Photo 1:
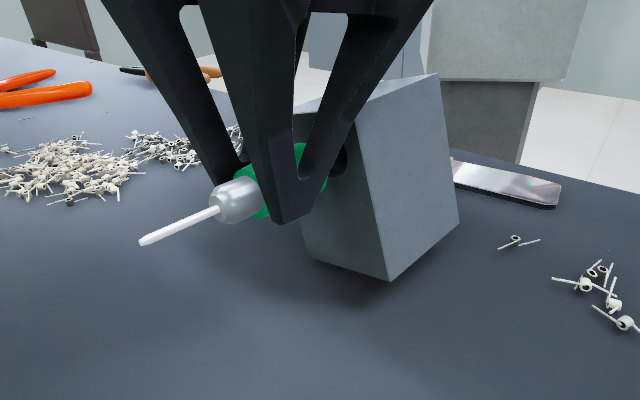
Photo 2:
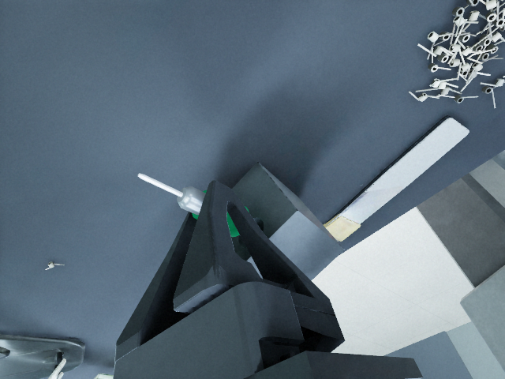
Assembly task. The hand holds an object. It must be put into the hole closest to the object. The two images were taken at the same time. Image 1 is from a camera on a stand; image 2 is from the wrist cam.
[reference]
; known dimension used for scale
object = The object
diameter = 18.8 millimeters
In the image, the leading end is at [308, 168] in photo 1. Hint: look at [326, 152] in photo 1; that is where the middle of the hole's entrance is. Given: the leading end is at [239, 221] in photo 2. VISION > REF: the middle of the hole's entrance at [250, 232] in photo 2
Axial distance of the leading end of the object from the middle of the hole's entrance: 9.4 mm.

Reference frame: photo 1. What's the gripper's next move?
Tilt the object's rear end 7 deg away from the viewer, pivoting on its leading end. Move the object 2 mm toward the top of the picture and 1 mm toward the viewer. Then guide it straight in.
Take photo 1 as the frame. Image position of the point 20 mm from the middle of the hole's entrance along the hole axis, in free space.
[284, 172]
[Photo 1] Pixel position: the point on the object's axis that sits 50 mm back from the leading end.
[183, 223]
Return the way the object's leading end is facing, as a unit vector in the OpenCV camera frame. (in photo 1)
[0.64, -0.35, 0.68]
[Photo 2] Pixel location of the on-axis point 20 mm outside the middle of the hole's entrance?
[226, 216]
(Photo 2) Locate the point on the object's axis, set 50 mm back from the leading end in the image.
[162, 185]
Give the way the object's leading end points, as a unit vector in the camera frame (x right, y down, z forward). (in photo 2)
[0.71, 0.41, 0.58]
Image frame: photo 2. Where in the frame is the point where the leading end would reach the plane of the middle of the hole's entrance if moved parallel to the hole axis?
[250, 229]
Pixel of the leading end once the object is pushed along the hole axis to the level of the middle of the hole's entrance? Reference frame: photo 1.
[327, 159]
